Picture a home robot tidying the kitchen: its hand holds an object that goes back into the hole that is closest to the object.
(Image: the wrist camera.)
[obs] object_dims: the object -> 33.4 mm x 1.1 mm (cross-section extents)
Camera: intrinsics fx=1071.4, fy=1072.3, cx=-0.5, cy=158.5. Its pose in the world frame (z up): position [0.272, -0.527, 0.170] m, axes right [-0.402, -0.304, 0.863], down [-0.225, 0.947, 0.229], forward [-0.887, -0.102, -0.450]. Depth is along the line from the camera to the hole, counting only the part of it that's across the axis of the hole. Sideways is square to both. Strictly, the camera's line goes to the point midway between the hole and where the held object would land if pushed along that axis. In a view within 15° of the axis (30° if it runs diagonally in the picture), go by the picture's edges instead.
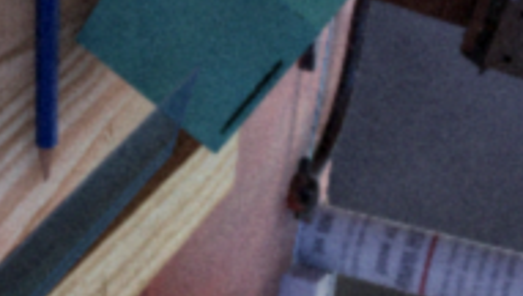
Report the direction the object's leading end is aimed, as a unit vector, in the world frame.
[-0.77, -0.64, 0.00]

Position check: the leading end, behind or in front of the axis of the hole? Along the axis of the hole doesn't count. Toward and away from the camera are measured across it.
Behind

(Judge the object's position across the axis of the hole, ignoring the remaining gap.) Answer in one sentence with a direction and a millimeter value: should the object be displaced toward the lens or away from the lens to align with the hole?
It should be displaced 8.1 mm toward the lens.

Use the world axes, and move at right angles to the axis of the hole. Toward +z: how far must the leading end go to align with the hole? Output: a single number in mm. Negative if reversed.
14.9

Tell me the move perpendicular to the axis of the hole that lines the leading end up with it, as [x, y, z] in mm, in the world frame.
[0.0, 0.0, 14.9]

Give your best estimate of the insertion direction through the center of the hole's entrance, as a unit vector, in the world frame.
[-0.78, -0.63, 0.00]

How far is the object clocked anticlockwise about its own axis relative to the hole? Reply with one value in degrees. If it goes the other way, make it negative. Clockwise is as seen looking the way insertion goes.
17

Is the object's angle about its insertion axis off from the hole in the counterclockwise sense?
Yes.
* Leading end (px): (184, 110)
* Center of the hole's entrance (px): (250, 98)
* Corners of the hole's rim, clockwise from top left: (279, 58), (284, 62), (222, 135), (217, 132)
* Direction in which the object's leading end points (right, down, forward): [0.50, -0.43, 0.75]
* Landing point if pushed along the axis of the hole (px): (205, 89)
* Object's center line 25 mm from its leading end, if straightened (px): (152, 144)
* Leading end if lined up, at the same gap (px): (230, 120)
